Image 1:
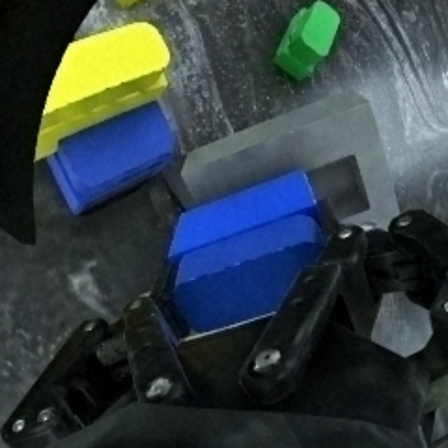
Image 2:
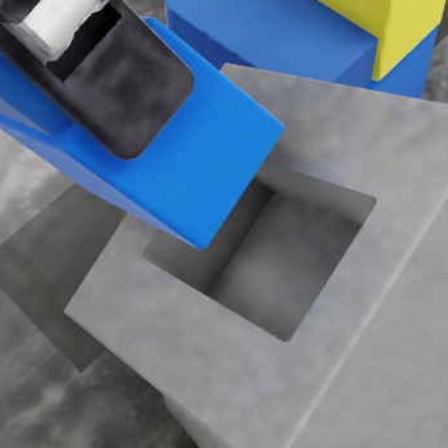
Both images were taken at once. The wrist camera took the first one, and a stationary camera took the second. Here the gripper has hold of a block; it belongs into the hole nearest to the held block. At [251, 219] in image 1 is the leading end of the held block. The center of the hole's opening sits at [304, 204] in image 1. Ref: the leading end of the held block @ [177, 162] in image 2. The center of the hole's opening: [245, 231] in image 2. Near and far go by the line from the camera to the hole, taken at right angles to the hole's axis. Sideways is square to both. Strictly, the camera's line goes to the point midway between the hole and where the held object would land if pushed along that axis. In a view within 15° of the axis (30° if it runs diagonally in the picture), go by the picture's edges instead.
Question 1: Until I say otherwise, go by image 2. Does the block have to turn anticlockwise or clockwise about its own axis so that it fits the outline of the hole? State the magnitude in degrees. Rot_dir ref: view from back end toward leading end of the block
anticlockwise, 0.2 degrees
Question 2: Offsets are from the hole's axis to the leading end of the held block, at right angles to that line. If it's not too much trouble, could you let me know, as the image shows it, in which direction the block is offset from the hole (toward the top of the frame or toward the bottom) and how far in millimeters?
Toward the top of the frame, 3 mm
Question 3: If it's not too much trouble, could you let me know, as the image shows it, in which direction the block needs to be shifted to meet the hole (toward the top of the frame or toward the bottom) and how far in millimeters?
Toward the bottom of the frame, 3 mm
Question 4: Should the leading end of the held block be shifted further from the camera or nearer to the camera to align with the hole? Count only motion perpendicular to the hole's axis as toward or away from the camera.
nearer
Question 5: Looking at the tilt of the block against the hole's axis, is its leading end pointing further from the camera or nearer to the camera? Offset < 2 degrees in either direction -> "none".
none
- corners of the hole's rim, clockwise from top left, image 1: [232, 199], [354, 153], [371, 208], [256, 250]
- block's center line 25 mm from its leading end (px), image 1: [252, 245]
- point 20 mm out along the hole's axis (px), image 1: [310, 222]
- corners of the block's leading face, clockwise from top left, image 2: [155, 91], [287, 126], [204, 252], [88, 191]
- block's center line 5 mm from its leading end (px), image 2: [161, 150]
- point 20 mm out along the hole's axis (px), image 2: [179, 182]
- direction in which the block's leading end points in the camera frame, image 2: [0.73, 0.52, 0.44]
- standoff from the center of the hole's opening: 0.9 cm
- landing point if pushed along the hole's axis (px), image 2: [203, 181]
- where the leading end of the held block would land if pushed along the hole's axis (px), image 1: [251, 211]
